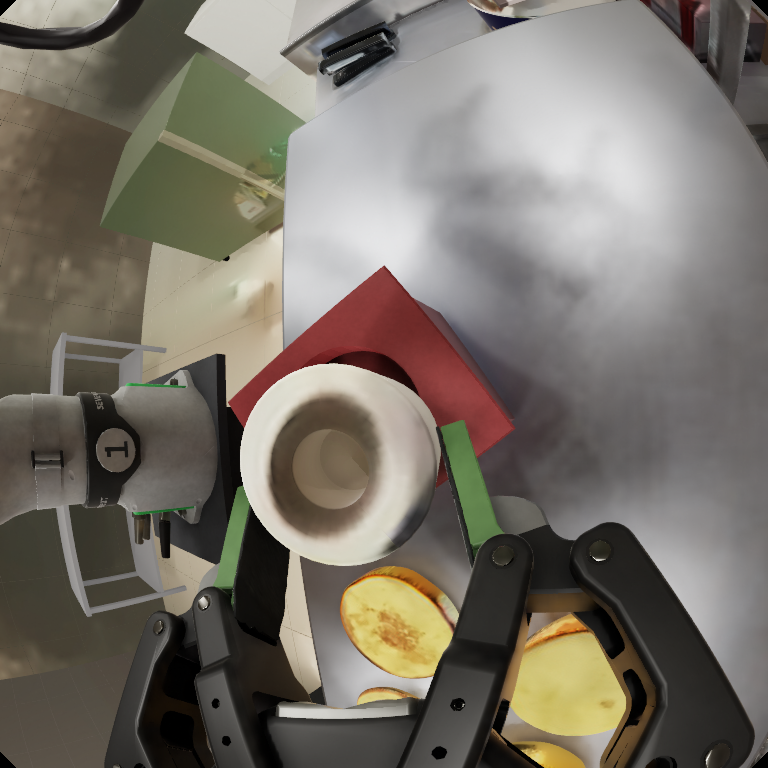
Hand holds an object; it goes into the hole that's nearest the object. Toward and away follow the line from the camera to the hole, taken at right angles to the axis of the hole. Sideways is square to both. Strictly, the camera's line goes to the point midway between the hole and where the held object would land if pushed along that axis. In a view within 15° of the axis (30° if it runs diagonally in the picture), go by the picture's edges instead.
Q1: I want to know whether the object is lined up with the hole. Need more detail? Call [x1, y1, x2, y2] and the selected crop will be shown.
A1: [230, 230, 610, 610]
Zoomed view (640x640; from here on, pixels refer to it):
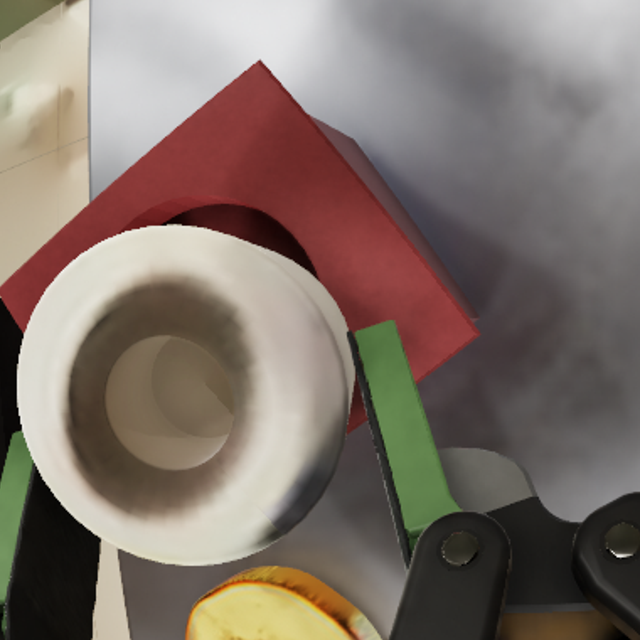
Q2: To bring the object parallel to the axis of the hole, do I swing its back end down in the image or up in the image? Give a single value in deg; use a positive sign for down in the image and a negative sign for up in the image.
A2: 1
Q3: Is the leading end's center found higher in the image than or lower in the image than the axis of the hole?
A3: Lower
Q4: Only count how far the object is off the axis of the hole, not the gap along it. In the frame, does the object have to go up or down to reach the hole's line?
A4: It has to go up in the frame.
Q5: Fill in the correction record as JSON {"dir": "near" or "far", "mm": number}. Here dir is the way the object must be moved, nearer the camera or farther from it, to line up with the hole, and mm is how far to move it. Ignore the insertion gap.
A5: {"dir": "far", "mm": 3.4}
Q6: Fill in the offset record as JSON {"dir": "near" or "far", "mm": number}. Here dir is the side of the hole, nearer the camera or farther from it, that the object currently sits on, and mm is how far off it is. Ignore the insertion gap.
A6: {"dir": "near", "mm": 3.4}
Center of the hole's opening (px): (200, 321)
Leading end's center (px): (230, 367)
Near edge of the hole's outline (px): (314, 268)
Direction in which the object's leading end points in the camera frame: [0.18, 0.04, 0.98]
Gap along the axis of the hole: 4.0 mm
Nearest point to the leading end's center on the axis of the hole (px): (195, 322)
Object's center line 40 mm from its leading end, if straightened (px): (175, 403)
